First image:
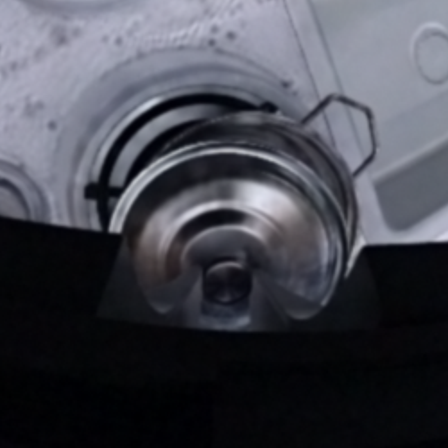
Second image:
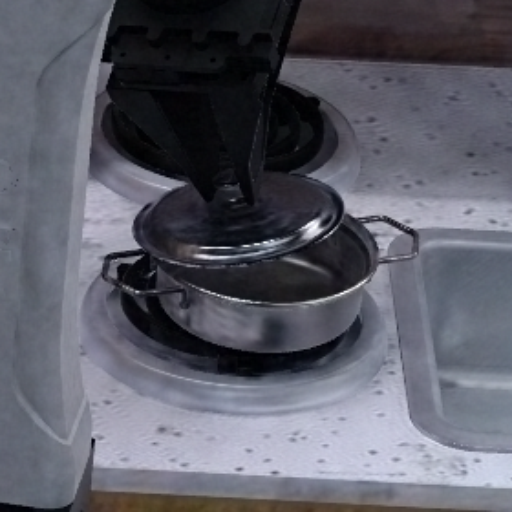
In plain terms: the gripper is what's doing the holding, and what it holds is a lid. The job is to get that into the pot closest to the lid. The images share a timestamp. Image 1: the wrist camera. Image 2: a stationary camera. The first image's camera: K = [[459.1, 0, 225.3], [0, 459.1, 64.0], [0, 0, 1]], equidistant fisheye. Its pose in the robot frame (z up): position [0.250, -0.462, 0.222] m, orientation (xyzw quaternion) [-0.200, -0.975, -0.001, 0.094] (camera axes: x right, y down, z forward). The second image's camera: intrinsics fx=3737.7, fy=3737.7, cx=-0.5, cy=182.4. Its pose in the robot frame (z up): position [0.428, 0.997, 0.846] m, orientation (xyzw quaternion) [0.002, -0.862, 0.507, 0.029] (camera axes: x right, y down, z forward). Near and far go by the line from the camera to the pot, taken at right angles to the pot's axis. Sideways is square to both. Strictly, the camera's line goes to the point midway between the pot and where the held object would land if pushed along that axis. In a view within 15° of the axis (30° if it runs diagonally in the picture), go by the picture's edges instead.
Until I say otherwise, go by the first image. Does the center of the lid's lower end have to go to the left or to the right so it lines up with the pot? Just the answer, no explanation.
Right
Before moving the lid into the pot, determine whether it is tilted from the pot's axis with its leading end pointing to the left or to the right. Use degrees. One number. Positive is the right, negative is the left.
+10
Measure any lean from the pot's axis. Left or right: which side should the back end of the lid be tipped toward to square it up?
Right
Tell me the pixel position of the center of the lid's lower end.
(227, 258)
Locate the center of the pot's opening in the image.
(248, 235)
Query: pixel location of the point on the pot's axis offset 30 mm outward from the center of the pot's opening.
(269, 263)
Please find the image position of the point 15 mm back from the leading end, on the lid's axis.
(227, 275)
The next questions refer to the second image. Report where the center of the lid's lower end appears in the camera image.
(238, 219)
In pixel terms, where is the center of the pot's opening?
(263, 244)
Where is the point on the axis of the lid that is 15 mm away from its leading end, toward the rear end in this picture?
(234, 188)
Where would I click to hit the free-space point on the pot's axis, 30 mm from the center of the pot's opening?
(269, 183)
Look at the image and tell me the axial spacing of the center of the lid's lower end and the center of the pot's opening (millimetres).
12
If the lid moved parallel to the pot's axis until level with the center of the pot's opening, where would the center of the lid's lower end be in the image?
(236, 243)
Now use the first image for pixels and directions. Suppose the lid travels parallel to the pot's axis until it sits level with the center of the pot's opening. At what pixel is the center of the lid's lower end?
(222, 248)
